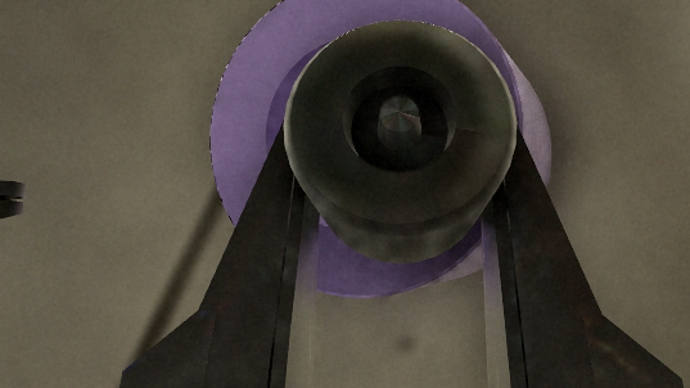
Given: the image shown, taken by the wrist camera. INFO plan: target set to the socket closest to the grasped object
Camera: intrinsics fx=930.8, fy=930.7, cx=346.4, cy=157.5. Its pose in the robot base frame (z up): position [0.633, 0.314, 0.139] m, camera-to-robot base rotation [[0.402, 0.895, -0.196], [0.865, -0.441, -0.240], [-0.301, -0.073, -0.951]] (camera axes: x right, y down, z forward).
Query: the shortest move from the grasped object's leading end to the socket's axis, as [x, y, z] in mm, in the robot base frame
[-9.1, -4.0, 0.0]
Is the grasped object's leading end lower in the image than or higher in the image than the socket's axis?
lower
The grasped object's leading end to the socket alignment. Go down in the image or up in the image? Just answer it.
up
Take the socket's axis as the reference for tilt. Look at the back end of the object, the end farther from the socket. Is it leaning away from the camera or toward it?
Toward it
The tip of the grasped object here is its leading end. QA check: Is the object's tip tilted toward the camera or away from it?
The tip is tilted 9° away from the camera.
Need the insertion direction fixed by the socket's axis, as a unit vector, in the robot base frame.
[0.00, 0.00, -1.00]
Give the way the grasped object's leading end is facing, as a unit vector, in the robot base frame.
[0.14, -0.32, -0.94]
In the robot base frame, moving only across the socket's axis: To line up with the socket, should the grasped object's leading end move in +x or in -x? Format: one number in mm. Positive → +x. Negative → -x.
-9
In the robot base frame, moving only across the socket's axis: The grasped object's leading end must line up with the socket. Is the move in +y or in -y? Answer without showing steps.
-y
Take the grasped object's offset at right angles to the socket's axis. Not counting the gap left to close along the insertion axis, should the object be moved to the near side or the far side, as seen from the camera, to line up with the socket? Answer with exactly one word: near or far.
far
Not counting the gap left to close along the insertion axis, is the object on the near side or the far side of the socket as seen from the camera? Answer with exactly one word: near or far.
near
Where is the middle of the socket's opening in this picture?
(356, 132)
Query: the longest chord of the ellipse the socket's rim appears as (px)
197
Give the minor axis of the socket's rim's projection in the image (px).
186
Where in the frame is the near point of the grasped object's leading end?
(481, 210)
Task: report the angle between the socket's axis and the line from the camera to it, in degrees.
18
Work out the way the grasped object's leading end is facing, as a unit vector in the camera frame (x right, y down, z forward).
[0.06, 0.33, 0.94]
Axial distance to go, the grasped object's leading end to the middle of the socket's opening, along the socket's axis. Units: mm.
9 mm
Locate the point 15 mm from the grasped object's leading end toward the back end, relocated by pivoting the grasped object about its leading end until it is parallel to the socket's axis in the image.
(359, 176)
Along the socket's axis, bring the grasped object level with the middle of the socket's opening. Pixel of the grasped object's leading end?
(419, 187)
